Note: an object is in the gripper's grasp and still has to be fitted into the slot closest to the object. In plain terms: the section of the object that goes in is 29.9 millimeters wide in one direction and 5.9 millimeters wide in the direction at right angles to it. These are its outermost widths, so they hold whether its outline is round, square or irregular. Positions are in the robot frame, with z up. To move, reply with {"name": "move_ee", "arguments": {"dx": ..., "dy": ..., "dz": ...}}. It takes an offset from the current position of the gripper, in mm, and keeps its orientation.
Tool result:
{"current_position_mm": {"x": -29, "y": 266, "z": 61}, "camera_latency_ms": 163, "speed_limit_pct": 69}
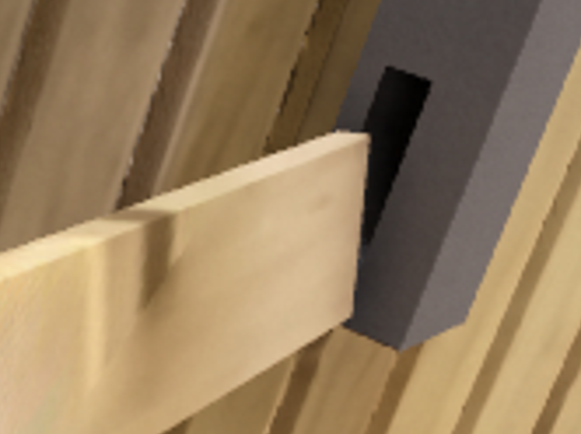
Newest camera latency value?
163 ms
